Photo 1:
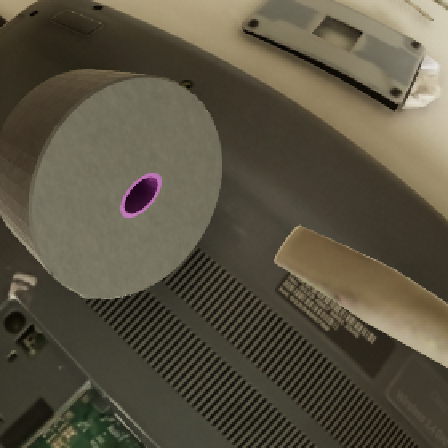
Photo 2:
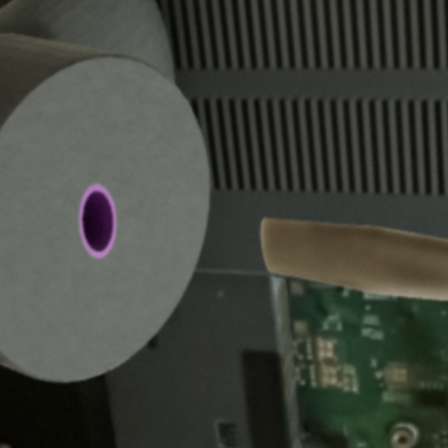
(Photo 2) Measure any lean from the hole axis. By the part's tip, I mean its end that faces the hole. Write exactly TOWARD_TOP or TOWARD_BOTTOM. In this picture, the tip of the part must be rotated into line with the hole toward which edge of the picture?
TOWARD_TOP
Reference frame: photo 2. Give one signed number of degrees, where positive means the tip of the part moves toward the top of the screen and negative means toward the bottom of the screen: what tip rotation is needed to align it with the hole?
6.9
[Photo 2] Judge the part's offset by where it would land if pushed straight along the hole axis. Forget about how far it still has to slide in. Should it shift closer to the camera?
No
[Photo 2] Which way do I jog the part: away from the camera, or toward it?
away
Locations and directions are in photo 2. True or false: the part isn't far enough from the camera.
True
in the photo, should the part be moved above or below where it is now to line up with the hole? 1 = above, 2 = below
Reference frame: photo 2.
2
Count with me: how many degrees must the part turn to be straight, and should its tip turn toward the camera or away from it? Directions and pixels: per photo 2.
3.7 degrees, away from the camera.
